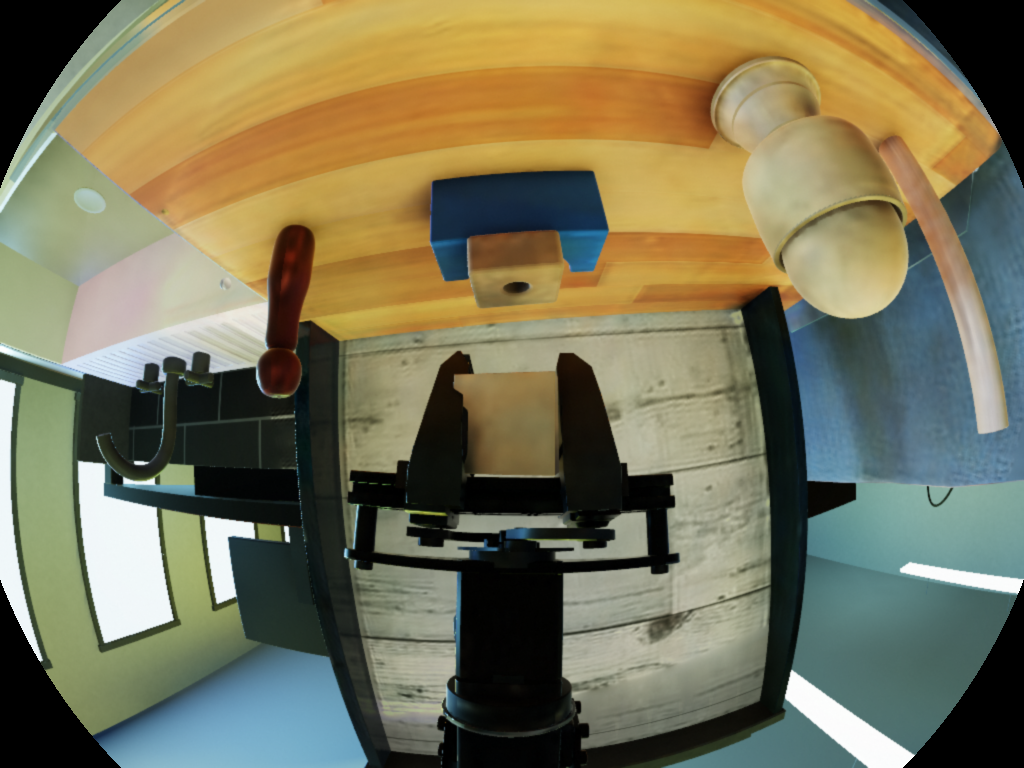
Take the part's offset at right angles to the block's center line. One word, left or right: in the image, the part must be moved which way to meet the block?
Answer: right
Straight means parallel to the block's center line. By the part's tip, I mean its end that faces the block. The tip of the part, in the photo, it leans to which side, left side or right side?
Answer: right
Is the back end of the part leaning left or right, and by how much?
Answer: Left, 5°
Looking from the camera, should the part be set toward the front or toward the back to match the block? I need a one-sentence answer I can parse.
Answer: It should be set toward the front.
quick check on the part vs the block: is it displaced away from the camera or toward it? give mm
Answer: away from the camera, 1.6 mm
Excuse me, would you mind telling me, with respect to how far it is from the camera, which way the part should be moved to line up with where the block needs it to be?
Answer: Nearer the camera
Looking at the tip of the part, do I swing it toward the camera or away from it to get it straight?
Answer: Away
